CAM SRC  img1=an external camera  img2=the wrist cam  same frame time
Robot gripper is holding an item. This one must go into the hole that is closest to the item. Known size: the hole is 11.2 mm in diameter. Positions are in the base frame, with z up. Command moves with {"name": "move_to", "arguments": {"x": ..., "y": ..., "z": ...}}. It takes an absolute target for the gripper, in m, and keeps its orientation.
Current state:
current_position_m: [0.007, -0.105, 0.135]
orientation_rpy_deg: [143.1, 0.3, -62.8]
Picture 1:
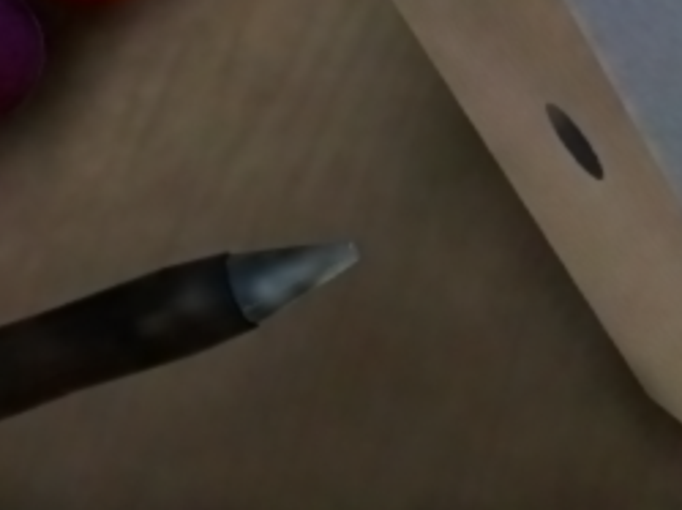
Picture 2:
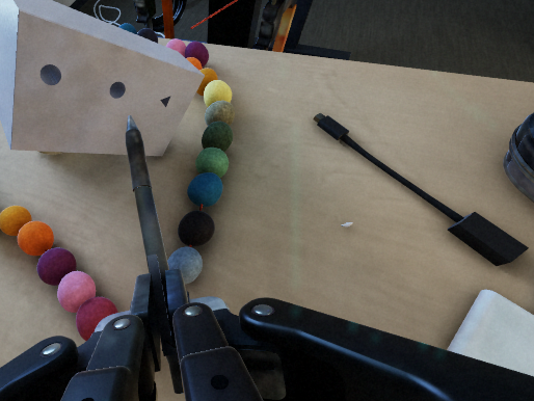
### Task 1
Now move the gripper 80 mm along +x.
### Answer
{"name": "move_to", "arguments": {"x": 0.087, "y": -0.105, "z": 0.135}}
